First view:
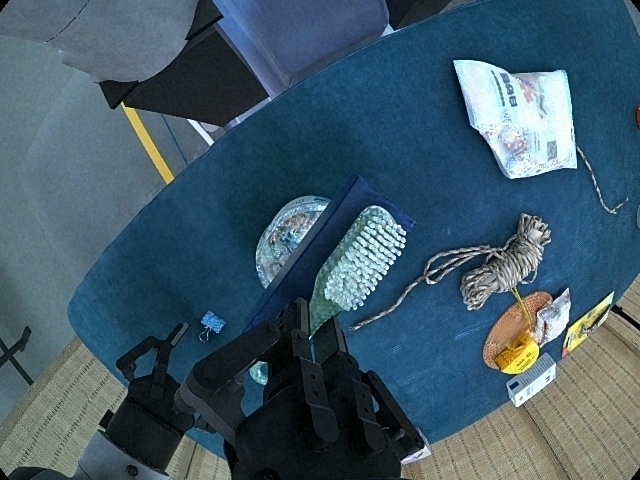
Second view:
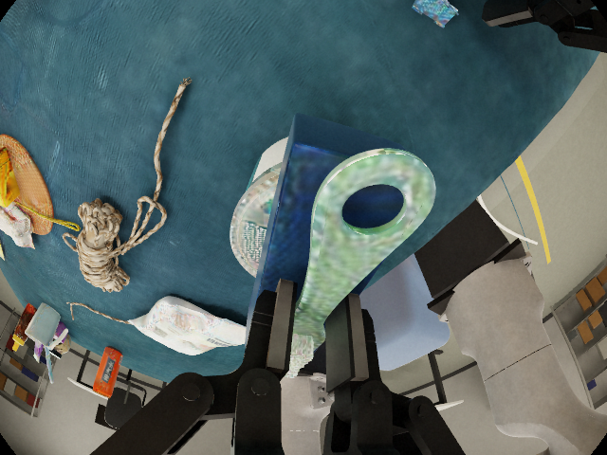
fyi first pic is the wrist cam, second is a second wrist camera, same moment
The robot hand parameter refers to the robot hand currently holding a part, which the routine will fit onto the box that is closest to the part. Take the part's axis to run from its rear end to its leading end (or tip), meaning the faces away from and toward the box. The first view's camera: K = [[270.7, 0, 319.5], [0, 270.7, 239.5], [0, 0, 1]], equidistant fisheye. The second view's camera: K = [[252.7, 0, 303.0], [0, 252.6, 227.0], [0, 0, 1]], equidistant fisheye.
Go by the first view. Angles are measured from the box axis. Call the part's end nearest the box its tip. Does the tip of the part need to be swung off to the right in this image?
Yes.
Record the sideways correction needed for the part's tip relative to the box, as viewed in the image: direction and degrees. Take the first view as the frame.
Right, 4°
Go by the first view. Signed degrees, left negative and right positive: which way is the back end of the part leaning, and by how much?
+4°
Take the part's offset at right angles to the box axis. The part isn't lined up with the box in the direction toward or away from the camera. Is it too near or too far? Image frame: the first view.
Too far
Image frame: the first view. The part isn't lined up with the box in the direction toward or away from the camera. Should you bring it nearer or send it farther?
Nearer
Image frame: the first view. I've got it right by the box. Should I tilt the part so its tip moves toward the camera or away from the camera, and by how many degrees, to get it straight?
Tip toward the camera, 4°
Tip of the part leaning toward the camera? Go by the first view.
No
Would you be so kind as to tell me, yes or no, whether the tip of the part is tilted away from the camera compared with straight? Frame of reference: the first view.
Yes
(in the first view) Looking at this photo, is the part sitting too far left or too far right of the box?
It's sitting too far left.
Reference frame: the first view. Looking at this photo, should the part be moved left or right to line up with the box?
It should be moved right.
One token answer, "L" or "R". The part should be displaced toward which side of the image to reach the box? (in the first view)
R
